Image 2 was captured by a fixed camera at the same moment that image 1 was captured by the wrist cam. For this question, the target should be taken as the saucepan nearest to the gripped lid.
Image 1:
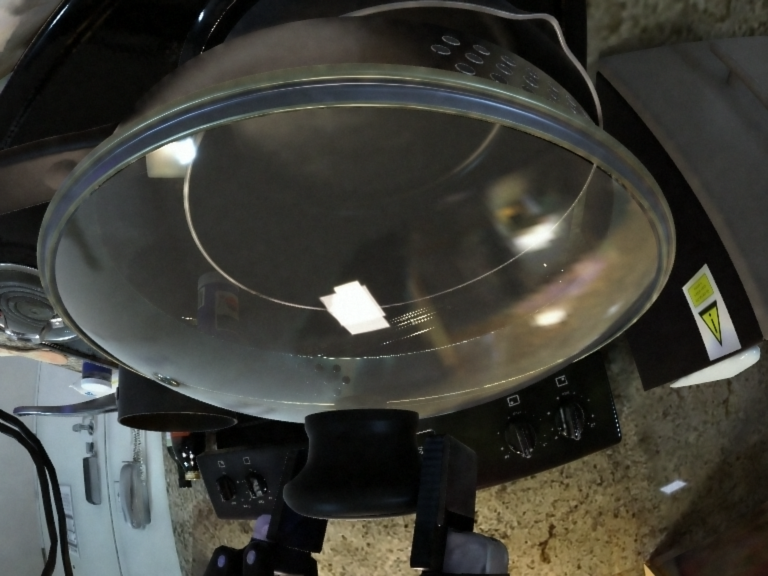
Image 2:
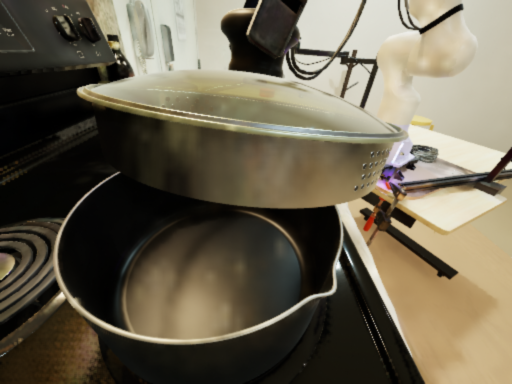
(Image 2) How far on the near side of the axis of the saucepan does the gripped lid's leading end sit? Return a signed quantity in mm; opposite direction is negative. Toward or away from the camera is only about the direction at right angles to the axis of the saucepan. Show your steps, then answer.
Image 2: leading end at (247, 145), saucepan at (215, 199)
Image 1: leading end at (356, 280), saucepan at (411, 212)
Let g be the gap along the axis, d the offset away from image 2's camera, and s the offset to the right in image 2
s ≈ 26.8 mm
In image 2 it looks 42.8 mm out along the axis: 0.8 g + 0.6 d - 0.06 s = 42.8
In image 1 it looks -27.7 mm across the axis (right is positive): -0.98 d - 0.2 s = -27.7
Solving: g = 38.4 mm, d = 22.8 mm
Answer: -22.8
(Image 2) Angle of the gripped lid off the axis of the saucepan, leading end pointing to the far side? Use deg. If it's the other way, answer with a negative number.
-8
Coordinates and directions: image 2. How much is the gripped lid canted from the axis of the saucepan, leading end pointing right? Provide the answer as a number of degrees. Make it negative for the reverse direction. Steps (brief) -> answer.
Leading end at (247, 145)
50 mm back along its center line: (255, 77)
If it were straight, that would be at (250, 77)
The difference has a component of 5.4 px right
At about 1.41 px/mm, that's 5.4 / 1.41 = 3.8 mm
Its rear end leans asin(3.8 / 50) = 4° that way, so its leading end points left
Answer: -4
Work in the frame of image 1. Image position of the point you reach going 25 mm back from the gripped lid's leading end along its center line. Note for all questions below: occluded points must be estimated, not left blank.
(358, 342)
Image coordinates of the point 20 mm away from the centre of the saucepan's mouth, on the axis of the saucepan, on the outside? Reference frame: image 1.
(422, 246)
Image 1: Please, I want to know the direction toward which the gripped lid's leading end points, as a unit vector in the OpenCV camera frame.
[-0.06, -0.88, 0.47]
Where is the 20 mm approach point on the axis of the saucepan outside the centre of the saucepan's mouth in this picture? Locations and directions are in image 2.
(214, 178)
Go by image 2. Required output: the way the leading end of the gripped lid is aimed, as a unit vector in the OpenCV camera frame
[-0.13, 0.89, 0.44]
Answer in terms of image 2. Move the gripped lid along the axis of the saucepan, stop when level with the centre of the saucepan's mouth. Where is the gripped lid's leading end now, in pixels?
(245, 184)
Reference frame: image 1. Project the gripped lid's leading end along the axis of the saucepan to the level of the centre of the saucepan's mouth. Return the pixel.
(341, 205)
